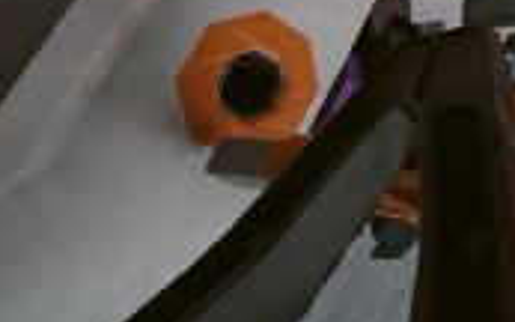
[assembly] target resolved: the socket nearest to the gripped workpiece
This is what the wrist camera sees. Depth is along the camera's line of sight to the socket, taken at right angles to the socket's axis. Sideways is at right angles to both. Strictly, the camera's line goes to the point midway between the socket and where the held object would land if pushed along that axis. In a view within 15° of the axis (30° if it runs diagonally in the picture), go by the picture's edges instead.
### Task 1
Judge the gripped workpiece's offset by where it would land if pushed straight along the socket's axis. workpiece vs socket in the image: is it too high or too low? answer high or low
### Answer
low
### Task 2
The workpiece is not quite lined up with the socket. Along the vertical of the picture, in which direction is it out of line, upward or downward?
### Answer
Downward
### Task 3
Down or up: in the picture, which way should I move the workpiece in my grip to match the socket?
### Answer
up
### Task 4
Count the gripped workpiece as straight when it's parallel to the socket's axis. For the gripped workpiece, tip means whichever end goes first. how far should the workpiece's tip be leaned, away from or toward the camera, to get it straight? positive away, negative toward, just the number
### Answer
+3°
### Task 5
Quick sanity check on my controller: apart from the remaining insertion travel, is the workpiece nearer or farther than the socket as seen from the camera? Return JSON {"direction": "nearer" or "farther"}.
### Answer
{"direction": "nearer"}
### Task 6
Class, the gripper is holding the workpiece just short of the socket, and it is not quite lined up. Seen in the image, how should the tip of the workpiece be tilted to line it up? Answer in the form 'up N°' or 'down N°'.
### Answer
up 10°
